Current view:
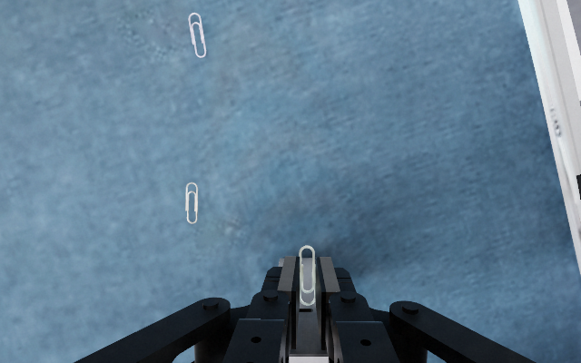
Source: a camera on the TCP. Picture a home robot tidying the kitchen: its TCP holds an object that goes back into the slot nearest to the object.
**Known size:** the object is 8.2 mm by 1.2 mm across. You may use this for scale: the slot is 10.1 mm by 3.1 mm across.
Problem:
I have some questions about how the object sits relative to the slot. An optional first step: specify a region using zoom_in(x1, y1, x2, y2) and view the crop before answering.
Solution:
zoom_in(270, 230, 370, 330)
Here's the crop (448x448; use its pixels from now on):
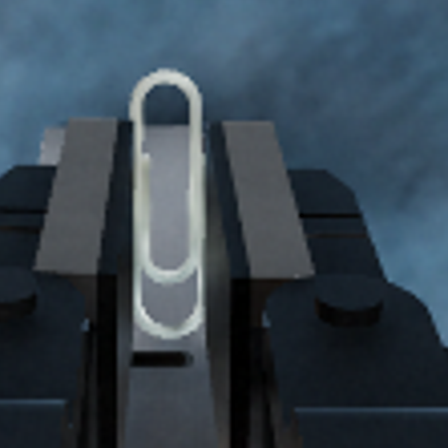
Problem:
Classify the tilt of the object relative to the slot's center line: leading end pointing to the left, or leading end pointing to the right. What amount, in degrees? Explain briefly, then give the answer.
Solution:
Leading end at (169, 337)
20 mm back along its center line: (170, 151)
If it were straight, that would be at (168, 150)
The difference has a component of 2.1 px to the right
At about 9.72 px/mm, that's 2.1 / 9.72 = 0.2 mm
Its tail end leans asin(0.2 / 20) = 1° that way, so its leading end points to the left
Answer: left, 1°
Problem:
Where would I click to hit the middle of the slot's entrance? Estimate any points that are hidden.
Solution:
(137, 359)
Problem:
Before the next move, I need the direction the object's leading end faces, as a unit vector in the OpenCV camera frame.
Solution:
[0.00, 0.99, 0.11]
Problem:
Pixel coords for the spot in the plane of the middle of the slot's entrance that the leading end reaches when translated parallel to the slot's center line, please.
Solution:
(169, 359)
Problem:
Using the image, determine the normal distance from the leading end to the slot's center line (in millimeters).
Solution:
3.3 mm
